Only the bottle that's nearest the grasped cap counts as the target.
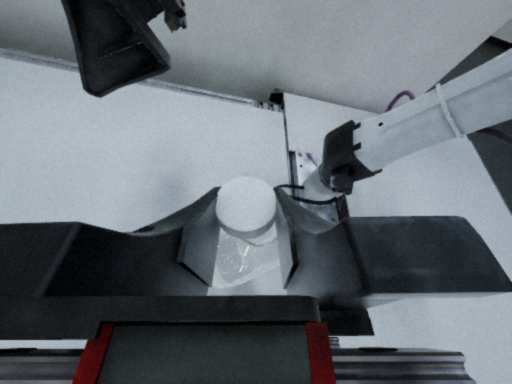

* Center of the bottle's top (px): (263, 216)
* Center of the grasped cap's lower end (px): (246, 210)
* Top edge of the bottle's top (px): (262, 196)
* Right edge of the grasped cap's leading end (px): (276, 209)
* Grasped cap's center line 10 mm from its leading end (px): (245, 203)
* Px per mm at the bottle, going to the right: 1.2
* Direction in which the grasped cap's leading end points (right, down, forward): [0.02, 0.52, 0.86]
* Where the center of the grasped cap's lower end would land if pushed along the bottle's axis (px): (240, 220)
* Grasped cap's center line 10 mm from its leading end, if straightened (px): (250, 204)
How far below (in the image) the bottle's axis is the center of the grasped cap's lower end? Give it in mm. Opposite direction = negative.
+4.1
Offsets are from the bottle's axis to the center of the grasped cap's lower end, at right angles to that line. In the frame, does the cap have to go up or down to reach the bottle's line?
It has to go up in the frame.
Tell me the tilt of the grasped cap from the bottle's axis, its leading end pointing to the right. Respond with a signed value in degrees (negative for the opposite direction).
+15
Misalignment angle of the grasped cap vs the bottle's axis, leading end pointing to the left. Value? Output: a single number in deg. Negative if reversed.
-15
